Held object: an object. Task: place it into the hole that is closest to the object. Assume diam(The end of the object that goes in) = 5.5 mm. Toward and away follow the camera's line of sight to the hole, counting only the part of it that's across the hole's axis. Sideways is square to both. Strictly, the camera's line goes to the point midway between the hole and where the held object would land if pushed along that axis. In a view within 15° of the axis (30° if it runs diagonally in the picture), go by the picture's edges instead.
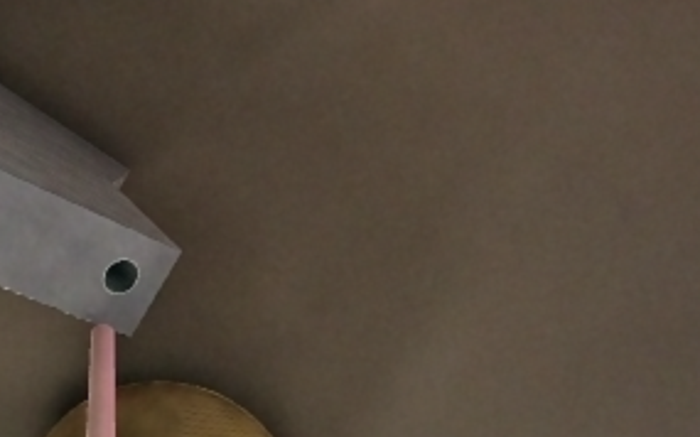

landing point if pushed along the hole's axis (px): [97, 323]
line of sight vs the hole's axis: 34.4°
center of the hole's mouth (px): [121, 276]
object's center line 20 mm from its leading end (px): [101, 377]
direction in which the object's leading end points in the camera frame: [-0.06, -0.46, 0.89]

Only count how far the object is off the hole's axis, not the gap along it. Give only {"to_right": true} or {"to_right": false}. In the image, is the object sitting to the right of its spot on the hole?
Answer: {"to_right": false}

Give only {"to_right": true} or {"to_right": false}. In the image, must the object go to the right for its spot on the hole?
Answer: {"to_right": true}

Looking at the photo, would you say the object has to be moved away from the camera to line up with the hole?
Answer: No
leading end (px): [102, 330]
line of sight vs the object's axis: 30.2°

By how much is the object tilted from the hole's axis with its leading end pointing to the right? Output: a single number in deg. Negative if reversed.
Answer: 18.6

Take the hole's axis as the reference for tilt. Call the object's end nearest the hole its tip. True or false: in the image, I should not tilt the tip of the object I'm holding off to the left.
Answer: False
